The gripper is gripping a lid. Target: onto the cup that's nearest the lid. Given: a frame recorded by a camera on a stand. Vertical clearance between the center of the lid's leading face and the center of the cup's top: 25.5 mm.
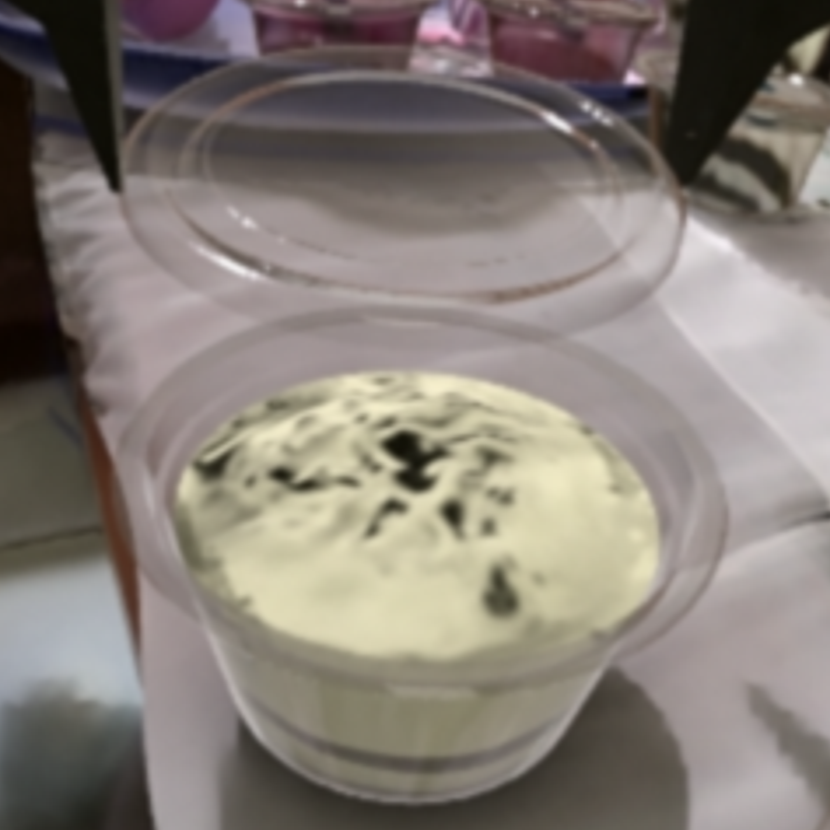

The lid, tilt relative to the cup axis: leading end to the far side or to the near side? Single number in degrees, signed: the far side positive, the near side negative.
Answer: 9
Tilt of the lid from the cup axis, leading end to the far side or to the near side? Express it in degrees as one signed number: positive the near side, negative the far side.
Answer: -9
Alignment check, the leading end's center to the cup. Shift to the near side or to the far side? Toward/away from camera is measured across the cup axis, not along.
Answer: Near side
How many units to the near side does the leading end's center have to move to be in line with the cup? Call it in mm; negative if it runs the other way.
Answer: 31.4
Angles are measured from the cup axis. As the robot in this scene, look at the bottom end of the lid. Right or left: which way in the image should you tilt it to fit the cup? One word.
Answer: right
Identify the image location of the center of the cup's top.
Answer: (424, 449)
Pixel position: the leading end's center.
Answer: (404, 172)
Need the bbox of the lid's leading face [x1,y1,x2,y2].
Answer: [118, 64, 681, 350]
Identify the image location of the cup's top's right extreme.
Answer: (724, 470)
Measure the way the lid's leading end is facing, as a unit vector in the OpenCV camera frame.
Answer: [-0.10, 0.73, 0.68]
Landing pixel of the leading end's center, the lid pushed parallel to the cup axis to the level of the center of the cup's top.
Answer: (394, 327)
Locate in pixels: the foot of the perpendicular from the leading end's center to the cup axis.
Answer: (440, 269)
